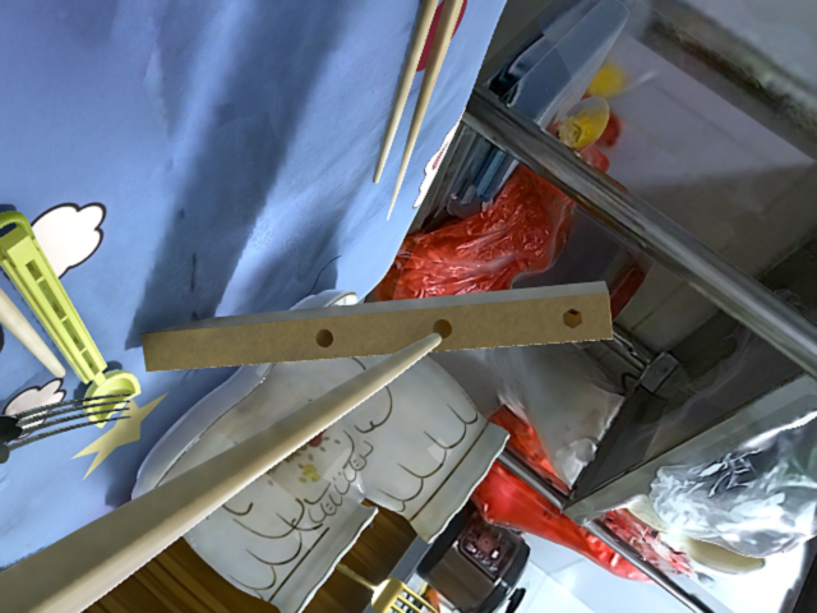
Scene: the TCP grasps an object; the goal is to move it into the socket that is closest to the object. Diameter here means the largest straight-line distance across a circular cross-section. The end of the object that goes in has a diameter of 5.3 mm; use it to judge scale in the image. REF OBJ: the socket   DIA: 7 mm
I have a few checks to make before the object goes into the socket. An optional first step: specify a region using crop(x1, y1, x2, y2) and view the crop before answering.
crop(390, 270, 520, 400)
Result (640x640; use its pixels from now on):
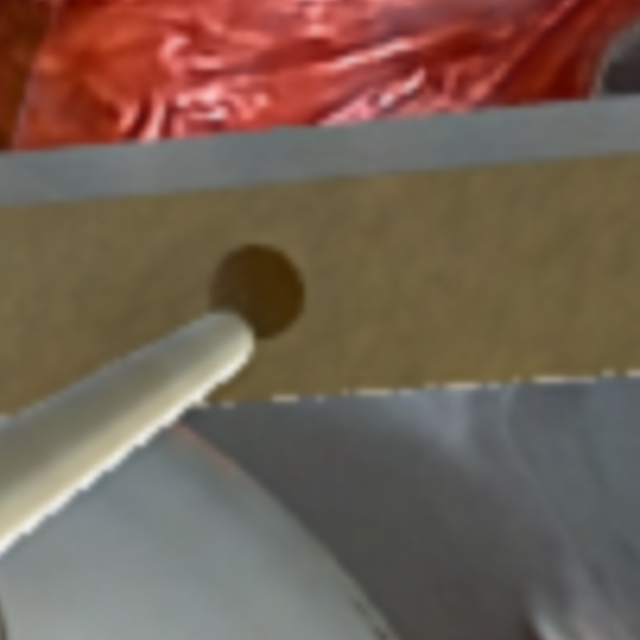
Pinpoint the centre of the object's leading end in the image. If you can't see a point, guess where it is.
(229, 336)
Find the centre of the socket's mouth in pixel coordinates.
(256, 292)
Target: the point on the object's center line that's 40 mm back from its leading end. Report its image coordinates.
(34, 461)
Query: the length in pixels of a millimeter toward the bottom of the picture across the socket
13.5
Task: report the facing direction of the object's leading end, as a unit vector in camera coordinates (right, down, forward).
[0.31, -0.13, 0.94]
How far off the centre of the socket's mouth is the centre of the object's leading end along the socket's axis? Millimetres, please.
Unclear when looking along the axis: about 8 to 34 mm. A side view would settle it.
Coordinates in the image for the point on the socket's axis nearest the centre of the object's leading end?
(180, 342)
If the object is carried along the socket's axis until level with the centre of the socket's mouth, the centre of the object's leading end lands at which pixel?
(301, 287)
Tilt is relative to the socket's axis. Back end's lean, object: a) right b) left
b
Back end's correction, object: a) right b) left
a
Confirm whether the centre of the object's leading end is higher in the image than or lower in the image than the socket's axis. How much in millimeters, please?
Higher, 1 mm
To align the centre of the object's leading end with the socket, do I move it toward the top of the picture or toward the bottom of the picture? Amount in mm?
Down, 1 mm
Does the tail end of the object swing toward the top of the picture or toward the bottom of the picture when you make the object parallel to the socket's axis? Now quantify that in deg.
Up, 1 degree
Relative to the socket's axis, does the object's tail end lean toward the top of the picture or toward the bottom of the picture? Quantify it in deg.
Down, 1 degree
